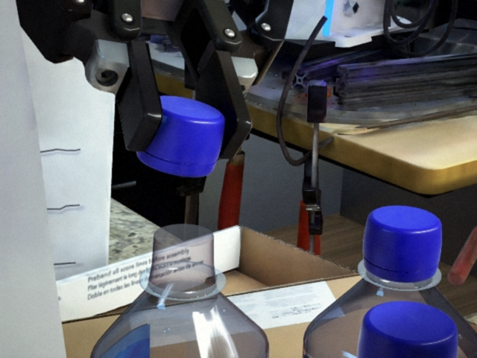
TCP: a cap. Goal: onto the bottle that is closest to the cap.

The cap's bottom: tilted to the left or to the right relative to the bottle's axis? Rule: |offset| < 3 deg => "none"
Left
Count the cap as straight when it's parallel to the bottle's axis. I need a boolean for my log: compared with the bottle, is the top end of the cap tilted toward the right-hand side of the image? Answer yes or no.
yes
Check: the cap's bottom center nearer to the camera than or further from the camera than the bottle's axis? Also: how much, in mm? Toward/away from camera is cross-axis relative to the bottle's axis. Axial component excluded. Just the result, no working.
Further, 2 mm
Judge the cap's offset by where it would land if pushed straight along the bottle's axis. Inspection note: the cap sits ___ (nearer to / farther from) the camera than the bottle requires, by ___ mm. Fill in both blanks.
Farther from, 2 mm
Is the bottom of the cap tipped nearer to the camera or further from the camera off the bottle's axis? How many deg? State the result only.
0 deg
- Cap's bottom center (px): x=174, y=162
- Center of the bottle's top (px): x=183, y=234
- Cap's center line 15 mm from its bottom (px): x=183, y=124
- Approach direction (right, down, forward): [-0.04, 0.94, 0.33]
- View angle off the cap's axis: 72 deg
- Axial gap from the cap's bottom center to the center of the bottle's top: 28 mm
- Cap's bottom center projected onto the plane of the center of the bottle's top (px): x=173, y=232
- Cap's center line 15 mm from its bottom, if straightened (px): x=175, y=123
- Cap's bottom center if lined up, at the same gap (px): x=185, y=164
